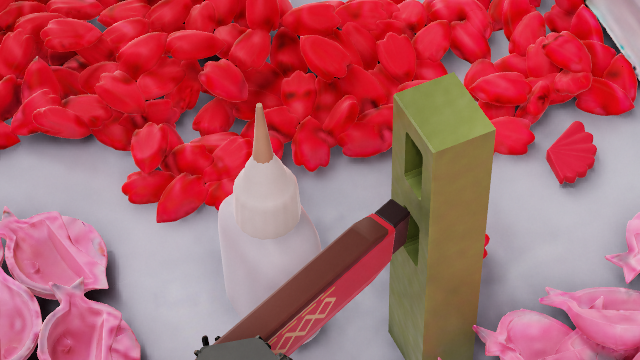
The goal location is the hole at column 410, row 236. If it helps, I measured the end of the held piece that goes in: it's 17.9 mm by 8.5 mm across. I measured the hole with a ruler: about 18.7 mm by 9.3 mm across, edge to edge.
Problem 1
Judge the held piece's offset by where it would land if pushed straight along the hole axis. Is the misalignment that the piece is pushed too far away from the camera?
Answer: No
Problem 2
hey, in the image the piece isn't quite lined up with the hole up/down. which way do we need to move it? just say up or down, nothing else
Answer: down
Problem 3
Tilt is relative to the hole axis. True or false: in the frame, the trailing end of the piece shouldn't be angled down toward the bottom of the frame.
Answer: True
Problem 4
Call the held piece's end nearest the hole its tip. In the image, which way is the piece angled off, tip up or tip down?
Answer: Tip up
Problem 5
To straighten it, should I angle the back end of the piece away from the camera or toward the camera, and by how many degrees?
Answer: Away from the camera, 15 degrees
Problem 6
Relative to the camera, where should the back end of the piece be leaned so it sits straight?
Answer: Away from the camera
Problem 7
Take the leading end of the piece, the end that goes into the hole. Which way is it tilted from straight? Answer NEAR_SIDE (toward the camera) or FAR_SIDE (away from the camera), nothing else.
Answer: FAR_SIDE
